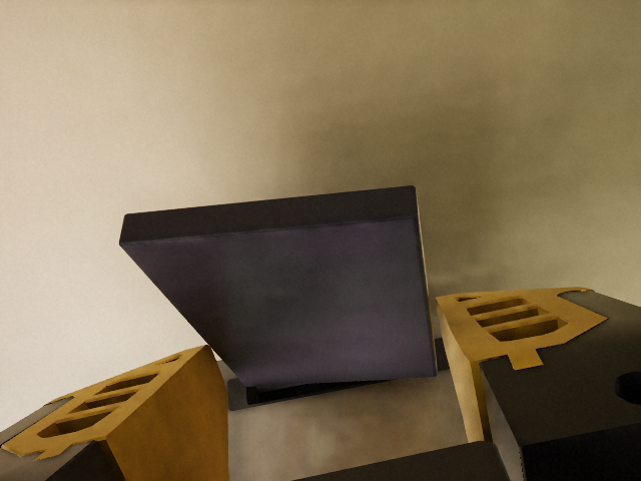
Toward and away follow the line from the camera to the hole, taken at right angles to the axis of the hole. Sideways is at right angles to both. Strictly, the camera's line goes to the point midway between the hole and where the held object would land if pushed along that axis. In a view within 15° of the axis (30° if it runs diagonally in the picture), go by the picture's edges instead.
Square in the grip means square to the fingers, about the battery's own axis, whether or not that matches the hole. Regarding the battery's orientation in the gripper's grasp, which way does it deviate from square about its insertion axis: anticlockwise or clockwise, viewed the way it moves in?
Clockwise
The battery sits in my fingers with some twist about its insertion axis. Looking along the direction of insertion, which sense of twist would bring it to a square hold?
Counterclockwise
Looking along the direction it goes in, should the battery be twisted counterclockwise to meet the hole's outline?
Yes.
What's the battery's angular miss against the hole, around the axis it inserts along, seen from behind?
8.2 degrees clockwise
